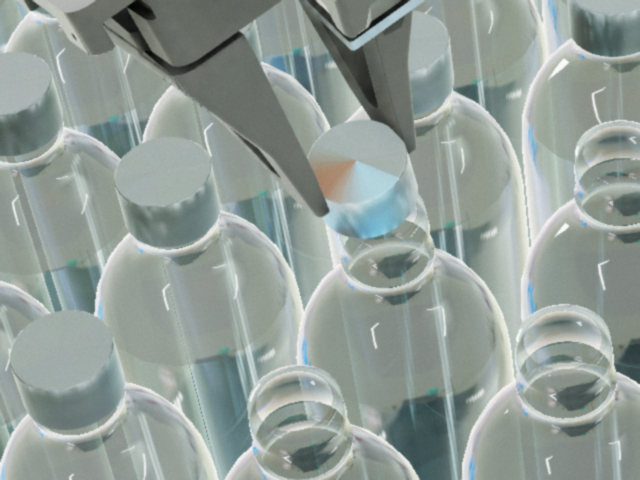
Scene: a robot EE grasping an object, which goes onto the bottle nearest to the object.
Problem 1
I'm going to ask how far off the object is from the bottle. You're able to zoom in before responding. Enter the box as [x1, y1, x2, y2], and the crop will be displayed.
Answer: [280, 90, 480, 290]
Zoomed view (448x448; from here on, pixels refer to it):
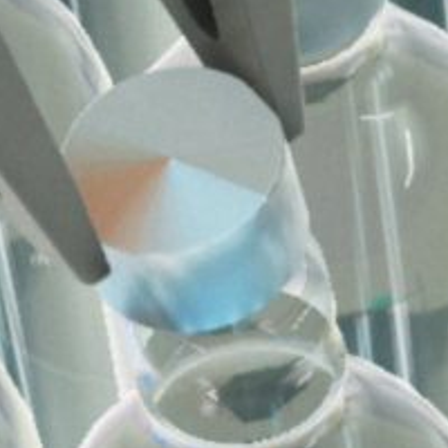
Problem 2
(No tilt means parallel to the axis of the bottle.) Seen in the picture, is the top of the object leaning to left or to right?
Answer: left
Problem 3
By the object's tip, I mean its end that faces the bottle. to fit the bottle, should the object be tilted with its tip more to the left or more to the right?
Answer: left
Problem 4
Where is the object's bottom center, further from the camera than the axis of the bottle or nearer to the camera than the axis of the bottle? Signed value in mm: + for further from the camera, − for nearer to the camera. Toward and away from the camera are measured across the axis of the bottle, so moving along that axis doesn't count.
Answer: 3.4
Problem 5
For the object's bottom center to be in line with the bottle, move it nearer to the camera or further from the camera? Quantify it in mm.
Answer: Nearer, 3.4 mm
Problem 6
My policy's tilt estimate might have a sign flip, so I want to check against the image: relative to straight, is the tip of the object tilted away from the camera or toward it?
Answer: The tip is tilted away from the camera.
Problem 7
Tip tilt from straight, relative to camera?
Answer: 9° away from the camera.
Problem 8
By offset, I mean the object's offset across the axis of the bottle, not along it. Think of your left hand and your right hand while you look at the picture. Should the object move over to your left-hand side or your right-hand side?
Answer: It should move over to the right-hand side.
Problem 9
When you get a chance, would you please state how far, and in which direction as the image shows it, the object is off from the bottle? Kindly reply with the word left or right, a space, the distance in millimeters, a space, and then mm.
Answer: left 2.9 mm
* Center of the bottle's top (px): (226, 275)
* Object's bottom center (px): (196, 237)
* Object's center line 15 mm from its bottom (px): (173, 167)
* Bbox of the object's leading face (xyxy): [84, 143, 308, 332]
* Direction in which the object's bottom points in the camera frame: [0.20, 0.54, 0.81]
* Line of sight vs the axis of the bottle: 44°
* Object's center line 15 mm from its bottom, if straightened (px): (182, 150)
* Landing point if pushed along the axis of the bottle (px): (199, 259)
